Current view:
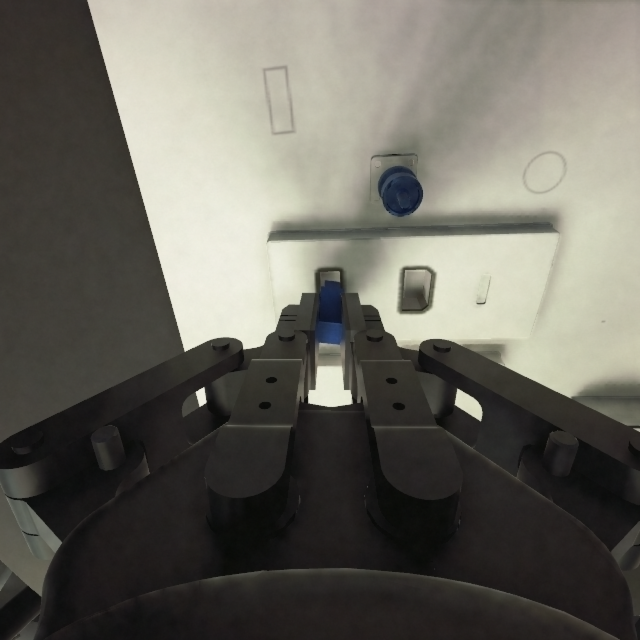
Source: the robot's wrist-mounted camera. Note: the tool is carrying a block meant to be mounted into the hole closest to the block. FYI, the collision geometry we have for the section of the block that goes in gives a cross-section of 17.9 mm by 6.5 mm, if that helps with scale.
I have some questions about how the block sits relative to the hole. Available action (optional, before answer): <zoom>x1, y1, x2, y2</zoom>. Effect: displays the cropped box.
<zoom>260, 250, 370, 360</zoom>
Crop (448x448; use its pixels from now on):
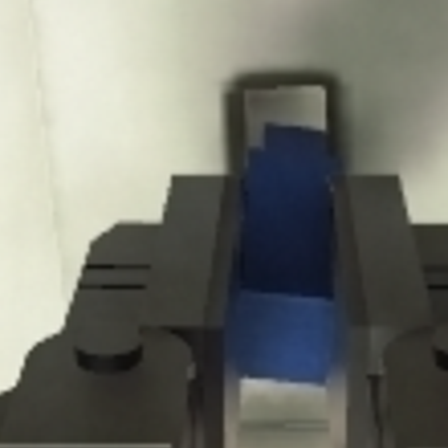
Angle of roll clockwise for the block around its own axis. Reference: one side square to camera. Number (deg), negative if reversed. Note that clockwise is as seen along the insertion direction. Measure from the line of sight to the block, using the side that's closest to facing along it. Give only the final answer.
+5.2
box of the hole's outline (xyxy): [244, 89, 327, 253]
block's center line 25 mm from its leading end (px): [285, 332]
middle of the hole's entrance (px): [287, 173]
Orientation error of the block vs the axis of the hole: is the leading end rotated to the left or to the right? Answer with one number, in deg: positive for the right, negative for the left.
0.0
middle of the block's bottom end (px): [286, 201]
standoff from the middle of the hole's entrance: 3.2 mm
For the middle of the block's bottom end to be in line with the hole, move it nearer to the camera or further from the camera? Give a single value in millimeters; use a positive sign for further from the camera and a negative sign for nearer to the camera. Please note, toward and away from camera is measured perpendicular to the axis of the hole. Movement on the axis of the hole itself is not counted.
-1.5
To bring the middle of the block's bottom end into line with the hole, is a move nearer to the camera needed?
yes
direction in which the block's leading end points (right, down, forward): [0.03, -0.53, 0.85]
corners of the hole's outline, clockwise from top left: [244, 90], [327, 89], [327, 252], [249, 253]
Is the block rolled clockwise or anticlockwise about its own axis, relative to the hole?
clockwise
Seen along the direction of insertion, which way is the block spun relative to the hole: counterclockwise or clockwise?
It's spun clockwise.
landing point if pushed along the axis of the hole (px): [286, 186]
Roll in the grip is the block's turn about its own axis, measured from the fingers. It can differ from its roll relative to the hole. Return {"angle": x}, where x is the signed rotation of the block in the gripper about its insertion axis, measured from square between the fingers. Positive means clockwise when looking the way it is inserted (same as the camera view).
{"angle": 5.0}
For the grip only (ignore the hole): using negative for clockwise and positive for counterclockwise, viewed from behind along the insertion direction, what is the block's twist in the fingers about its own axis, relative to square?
-5.0°
